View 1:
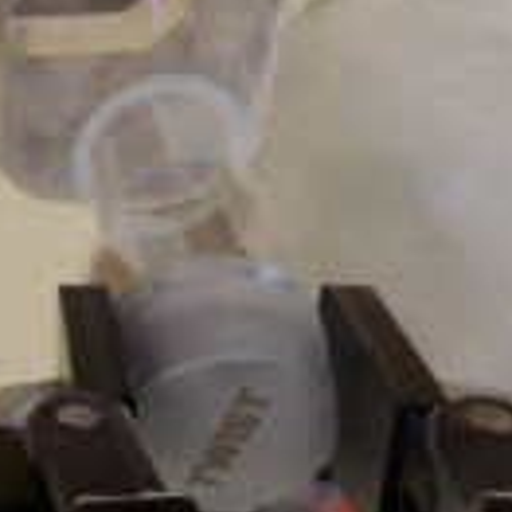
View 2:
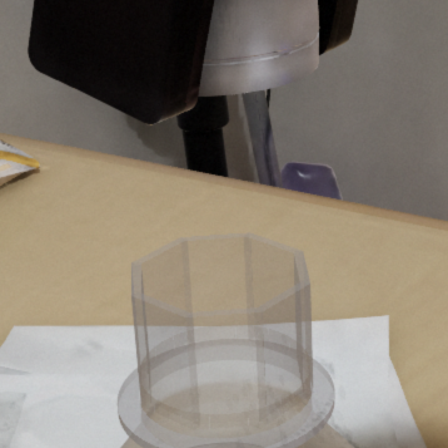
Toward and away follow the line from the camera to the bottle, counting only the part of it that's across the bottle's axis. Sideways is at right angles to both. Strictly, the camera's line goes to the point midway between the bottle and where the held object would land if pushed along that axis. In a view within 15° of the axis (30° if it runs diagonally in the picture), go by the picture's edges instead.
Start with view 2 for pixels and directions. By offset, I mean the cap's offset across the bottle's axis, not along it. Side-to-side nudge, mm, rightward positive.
0.9 mm
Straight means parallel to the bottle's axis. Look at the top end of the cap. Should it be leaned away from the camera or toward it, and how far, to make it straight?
Toward the camera, 4.6 degrees
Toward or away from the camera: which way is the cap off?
Away from the camera
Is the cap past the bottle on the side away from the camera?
Yes
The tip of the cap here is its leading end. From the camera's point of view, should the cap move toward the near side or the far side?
Toward the near side.
